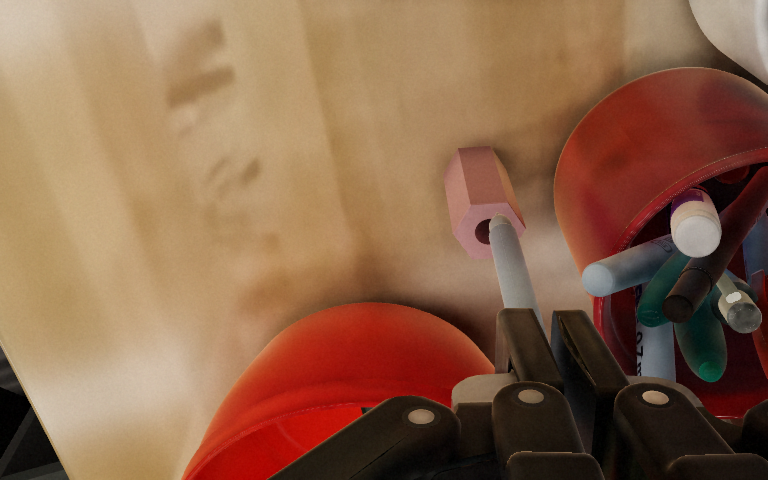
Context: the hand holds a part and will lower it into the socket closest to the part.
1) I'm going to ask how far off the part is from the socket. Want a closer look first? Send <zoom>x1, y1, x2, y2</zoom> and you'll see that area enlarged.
<zoom>440, 120, 590, 270</zoom>
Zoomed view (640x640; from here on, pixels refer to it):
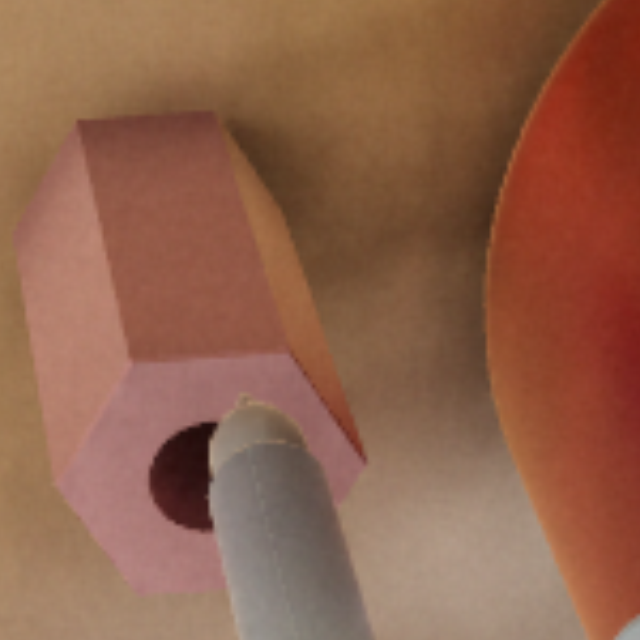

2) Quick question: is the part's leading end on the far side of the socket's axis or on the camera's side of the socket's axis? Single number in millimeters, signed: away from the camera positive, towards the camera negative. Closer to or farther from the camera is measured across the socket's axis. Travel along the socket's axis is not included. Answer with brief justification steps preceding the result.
Leading end at (243, 396), socket at (211, 477)
Gap along the axis ≈ 3.7 mm
Pushed straight in, it lands at (236, 372)
Its miss has a component of 95.1 px towards the camera
Scale that way ≈ 11.98 px/mm
Offset = 95.1 / 11.98 = 7.9 mm
Answer: -7.9
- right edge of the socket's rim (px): (273, 460)
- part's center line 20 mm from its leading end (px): (280, 538)
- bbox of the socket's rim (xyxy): [148, 421, 275, 531]
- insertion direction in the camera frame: [0.00, -0.50, 0.87]
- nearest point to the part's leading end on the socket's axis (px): (218, 502)
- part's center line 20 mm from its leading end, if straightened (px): (283, 538)
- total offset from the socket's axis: 8.7 mm
